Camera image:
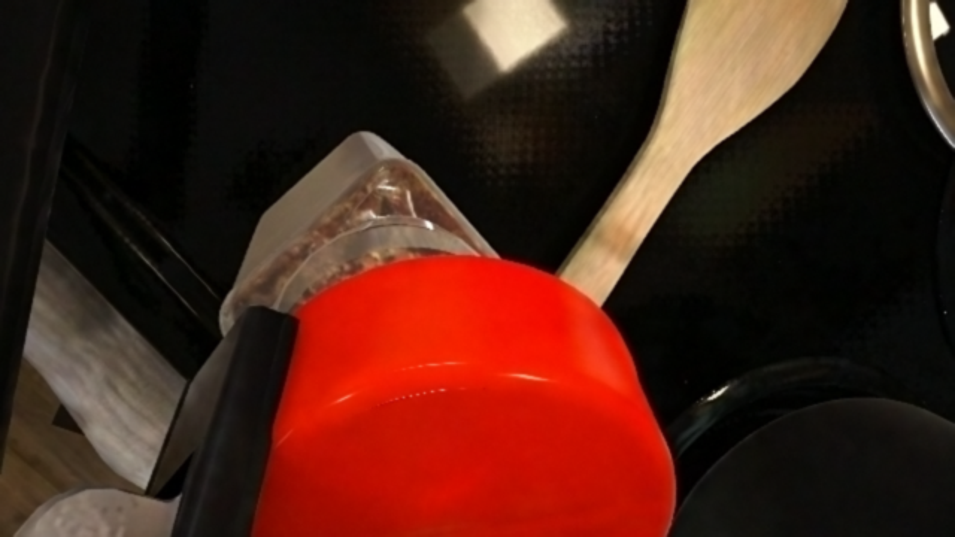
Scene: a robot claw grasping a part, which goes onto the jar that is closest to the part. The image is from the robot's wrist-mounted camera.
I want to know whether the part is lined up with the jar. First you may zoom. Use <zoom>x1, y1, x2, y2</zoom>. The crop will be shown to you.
<zoom>180, 7, 710, 537</zoom>
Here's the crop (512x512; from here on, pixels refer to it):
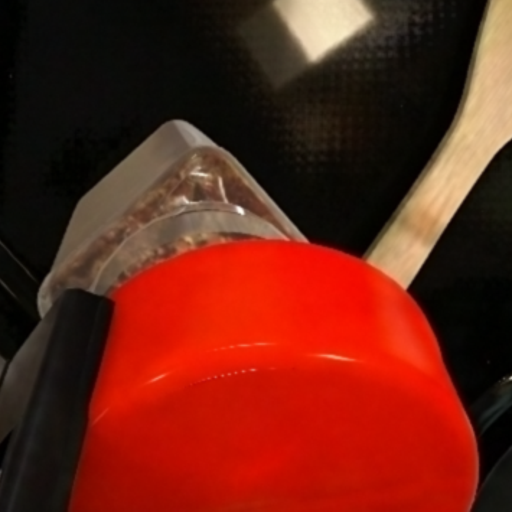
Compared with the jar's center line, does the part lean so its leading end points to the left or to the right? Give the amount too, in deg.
9 deg right
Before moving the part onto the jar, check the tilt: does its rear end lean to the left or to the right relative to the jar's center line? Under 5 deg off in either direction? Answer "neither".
left
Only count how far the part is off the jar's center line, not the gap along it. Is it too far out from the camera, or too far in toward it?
Too far in toward the camera, 3.7 mm.
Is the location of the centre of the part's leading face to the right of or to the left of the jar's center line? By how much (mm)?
4.0 mm right
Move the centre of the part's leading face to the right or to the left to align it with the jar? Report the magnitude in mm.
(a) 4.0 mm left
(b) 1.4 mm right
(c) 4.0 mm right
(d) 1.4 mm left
a
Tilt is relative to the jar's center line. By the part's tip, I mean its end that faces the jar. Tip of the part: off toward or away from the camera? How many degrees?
Toward, 16°
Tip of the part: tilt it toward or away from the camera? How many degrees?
Away, 16°
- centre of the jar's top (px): (219, 362)
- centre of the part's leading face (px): (256, 396)
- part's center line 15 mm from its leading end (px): (265, 474)
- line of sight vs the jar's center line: 24 deg
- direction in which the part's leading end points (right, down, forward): [-0.12, -0.53, 0.84]
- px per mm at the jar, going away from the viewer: 4.9
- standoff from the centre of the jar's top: 25.3 mm
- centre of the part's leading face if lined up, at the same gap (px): (238, 425)
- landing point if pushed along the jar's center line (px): (233, 338)
